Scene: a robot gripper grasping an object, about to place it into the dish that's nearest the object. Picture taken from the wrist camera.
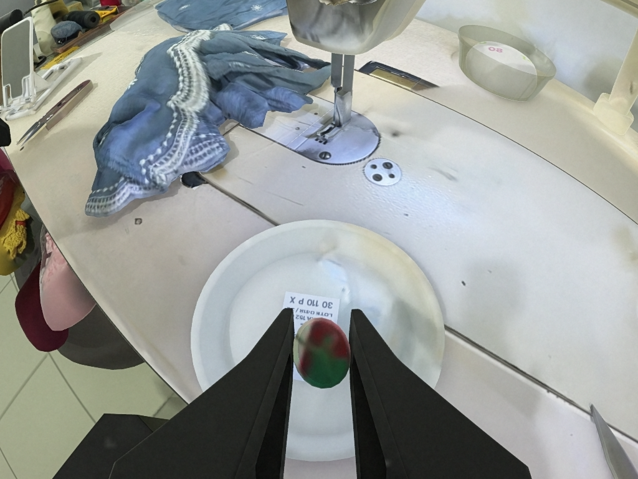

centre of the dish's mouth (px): (317, 326)
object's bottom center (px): (321, 354)
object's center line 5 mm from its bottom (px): (321, 352)
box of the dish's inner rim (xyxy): [198, 225, 437, 450]
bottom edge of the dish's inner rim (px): (317, 452)
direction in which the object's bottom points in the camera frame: [0.01, 0.43, 0.90]
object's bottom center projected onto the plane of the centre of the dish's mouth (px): (320, 365)
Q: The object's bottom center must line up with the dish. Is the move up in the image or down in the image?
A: up
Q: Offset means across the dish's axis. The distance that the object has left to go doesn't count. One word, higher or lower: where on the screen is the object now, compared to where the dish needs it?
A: lower
